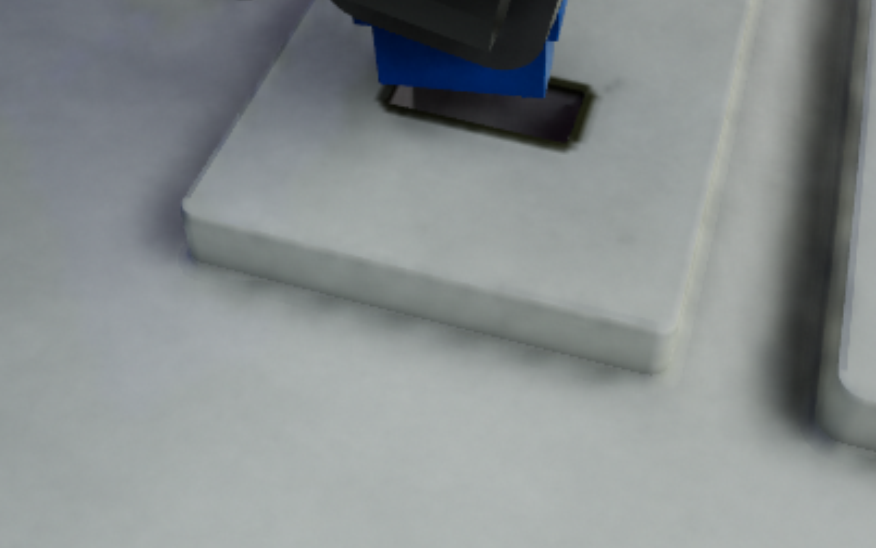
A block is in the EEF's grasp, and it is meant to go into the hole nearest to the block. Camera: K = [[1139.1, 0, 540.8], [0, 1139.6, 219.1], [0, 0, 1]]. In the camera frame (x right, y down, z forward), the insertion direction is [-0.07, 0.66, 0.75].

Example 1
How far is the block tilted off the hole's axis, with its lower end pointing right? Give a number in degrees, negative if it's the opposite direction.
2.8
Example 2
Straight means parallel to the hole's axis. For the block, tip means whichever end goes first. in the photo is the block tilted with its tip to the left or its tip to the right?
right
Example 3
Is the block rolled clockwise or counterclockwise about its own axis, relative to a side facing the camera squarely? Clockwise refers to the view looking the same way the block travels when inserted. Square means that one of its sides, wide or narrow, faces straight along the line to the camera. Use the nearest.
clockwise
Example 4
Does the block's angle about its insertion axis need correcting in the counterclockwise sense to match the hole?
No.
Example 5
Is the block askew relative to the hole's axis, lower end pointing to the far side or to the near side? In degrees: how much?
2.2° to the near side
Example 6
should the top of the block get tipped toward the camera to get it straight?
yes
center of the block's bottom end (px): (466, 72)
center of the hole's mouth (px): (486, 96)
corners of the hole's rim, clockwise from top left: (410, 52), (584, 90), (567, 142), (385, 101)
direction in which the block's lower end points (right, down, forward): [-0.02, 0.69, 0.72]
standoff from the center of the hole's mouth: 3.5 mm
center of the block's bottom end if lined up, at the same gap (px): (487, 71)
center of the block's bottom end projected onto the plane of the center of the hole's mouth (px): (466, 96)
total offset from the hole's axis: 2.2 mm
